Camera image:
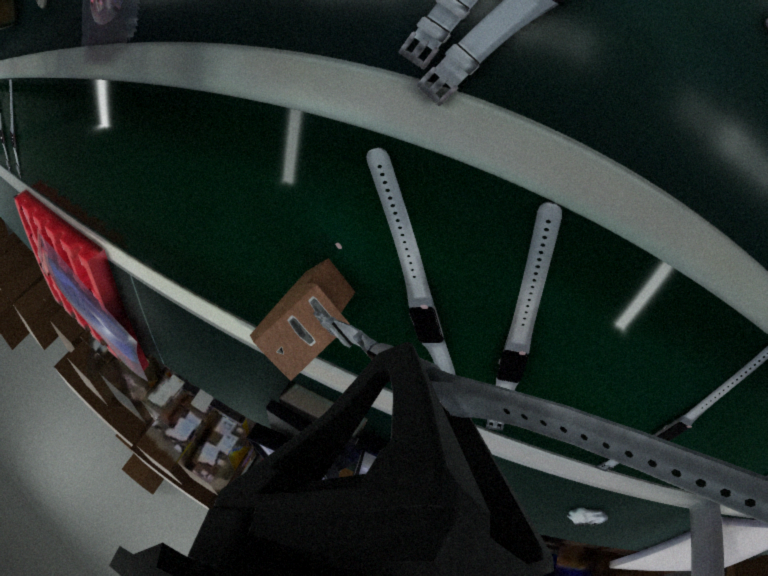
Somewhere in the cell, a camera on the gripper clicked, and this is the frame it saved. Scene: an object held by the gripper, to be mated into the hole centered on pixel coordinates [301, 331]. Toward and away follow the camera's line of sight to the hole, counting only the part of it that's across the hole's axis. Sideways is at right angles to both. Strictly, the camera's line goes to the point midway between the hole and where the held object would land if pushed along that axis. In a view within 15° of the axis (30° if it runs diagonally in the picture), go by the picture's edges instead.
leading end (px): (322, 323)
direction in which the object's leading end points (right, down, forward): [-0.46, -0.07, 0.88]
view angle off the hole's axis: 16°
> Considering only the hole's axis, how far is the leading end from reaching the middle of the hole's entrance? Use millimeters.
Unclear at this size: probably 6 to 33 mm. A closer look would settle it.
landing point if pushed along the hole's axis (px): (315, 319)
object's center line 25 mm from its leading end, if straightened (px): (334, 328)
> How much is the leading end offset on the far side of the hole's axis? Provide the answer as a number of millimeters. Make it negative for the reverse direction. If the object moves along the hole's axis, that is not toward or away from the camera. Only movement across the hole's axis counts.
+5.0
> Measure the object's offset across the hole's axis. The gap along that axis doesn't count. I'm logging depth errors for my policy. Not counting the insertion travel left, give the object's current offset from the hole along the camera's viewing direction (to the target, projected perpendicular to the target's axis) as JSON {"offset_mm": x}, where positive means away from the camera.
{"offset_mm": 5.0}
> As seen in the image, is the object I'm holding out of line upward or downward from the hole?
upward
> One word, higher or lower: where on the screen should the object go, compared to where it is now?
lower
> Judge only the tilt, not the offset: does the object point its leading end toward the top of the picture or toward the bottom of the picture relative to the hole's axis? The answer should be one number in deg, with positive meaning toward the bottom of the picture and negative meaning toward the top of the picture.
-1
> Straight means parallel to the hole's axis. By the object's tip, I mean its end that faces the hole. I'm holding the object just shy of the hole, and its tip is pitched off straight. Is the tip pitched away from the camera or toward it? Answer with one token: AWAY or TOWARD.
TOWARD
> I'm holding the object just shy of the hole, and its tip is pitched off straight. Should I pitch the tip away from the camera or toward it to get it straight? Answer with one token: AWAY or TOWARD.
AWAY
